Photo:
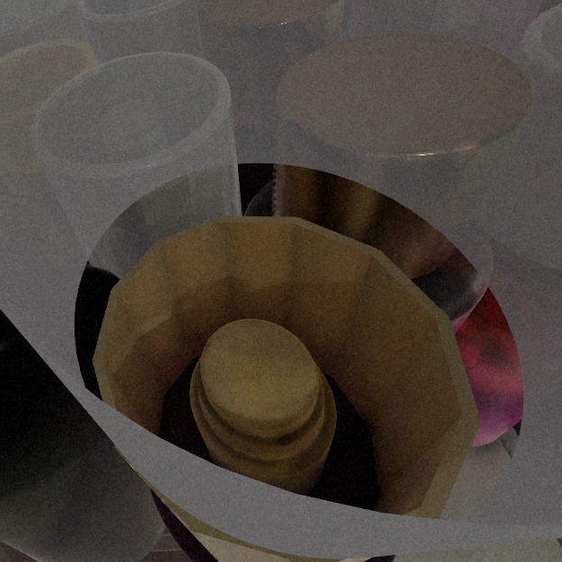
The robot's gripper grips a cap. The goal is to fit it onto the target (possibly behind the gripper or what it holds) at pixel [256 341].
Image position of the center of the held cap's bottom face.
(264, 302)
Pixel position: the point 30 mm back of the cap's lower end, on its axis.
(300, 107)
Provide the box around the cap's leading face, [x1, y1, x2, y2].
[76, 164, 521, 557]
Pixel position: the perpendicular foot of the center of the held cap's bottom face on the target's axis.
(256, 327)
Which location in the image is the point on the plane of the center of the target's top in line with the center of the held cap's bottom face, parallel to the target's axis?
(264, 317)
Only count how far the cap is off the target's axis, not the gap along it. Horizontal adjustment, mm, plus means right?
-1 mm
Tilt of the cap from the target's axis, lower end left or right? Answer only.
left
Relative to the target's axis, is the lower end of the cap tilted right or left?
left
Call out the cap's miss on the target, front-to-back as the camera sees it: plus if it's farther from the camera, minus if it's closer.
+3 mm
